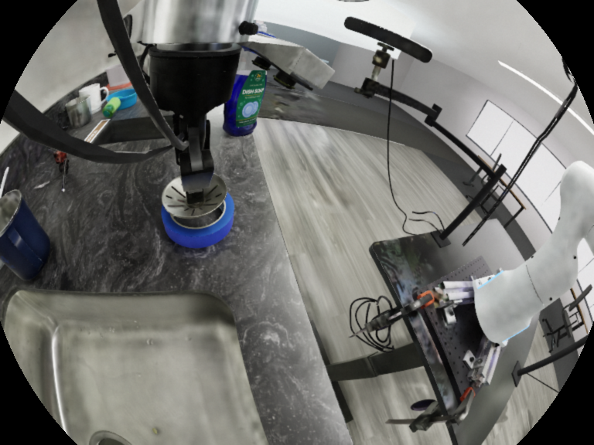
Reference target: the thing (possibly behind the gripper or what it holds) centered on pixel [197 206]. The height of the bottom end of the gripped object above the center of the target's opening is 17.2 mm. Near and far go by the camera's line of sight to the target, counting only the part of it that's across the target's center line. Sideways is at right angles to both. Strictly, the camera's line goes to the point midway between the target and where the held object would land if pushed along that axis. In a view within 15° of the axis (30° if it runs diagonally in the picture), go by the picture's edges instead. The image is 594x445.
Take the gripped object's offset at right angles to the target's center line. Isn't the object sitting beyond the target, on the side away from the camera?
No
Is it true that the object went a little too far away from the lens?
No
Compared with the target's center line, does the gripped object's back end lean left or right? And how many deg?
4° left
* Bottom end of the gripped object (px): x=195, y=201
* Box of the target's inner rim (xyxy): [170, 187, 224, 227]
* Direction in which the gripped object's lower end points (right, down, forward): [-0.21, 0.63, 0.75]
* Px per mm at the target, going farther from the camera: 0.5
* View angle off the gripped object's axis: 45°
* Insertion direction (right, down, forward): [-0.26, 0.65, 0.72]
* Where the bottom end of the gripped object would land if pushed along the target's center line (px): x=196, y=210
